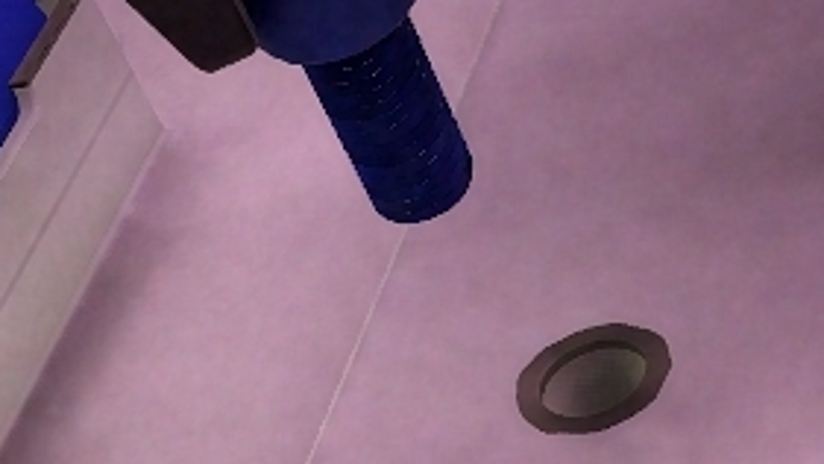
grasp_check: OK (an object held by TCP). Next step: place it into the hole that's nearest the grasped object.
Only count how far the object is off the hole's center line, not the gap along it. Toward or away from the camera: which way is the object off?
Away from the camera

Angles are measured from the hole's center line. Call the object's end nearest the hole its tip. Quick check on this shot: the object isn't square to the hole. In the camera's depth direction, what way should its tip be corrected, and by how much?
Toward the camera, 14°
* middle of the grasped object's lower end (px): (423, 184)
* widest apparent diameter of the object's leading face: 110 px
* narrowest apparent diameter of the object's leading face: 80 px
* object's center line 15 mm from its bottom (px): (363, 46)
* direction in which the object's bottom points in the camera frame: [0.33, 0.47, 0.82]
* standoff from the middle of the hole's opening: 20.4 mm
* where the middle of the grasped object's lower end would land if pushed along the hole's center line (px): (509, 380)
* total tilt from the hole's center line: 14°
